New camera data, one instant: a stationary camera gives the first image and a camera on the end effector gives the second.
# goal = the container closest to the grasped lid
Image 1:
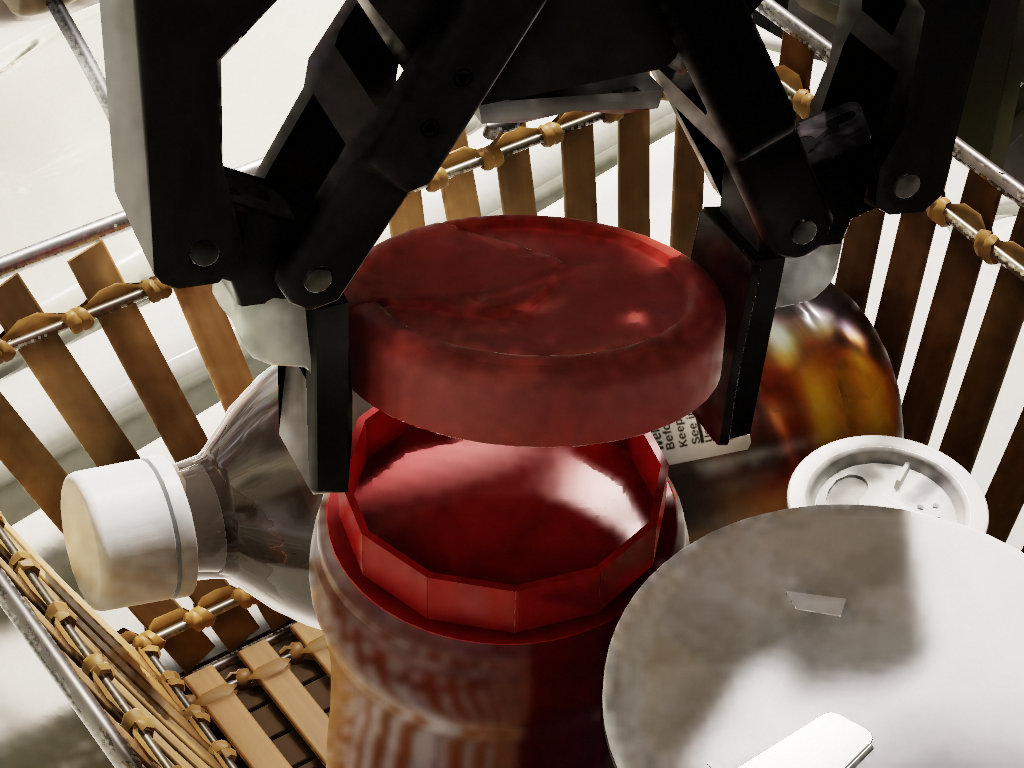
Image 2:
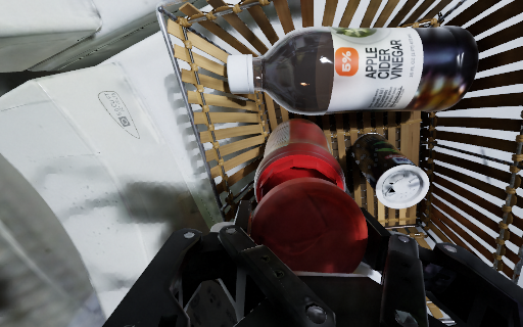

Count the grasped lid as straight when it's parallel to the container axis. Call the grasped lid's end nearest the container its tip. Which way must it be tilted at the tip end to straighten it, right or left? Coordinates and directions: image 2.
right
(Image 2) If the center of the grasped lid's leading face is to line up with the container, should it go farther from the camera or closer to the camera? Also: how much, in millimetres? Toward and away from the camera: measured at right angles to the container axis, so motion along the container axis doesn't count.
2 mm closer
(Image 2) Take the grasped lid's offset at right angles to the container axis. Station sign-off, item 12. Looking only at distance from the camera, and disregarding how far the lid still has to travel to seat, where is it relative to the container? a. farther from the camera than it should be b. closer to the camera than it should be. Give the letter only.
a
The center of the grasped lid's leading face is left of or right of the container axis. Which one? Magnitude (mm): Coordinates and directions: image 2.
3 mm right
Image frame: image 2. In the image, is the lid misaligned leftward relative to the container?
No
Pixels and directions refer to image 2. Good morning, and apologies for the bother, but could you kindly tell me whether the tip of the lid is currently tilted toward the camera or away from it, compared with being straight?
Away
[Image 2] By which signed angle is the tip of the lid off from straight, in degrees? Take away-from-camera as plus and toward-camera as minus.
+13.3°
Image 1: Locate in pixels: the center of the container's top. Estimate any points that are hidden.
[504, 469]
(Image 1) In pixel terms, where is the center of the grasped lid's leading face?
[528, 357]
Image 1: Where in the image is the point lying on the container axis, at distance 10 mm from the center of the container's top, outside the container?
[505, 428]
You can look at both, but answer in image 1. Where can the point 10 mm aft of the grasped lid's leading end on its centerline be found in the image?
[530, 303]
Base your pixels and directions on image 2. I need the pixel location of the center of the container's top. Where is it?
[299, 202]
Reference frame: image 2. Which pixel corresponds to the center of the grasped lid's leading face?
[305, 230]
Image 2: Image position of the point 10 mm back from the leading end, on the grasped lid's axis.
[308, 238]
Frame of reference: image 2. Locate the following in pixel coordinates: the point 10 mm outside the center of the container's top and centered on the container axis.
[299, 211]
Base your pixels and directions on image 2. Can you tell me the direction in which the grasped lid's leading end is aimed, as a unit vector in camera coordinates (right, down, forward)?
[0.01, -0.17, 0.99]
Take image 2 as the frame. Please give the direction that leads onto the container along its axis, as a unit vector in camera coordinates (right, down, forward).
[0.12, -0.40, 0.91]
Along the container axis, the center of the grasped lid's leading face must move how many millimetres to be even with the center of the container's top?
27 mm
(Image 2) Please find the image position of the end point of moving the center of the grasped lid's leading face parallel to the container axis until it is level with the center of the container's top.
[303, 205]
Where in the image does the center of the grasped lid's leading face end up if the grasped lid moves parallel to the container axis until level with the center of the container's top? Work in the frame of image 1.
[524, 470]
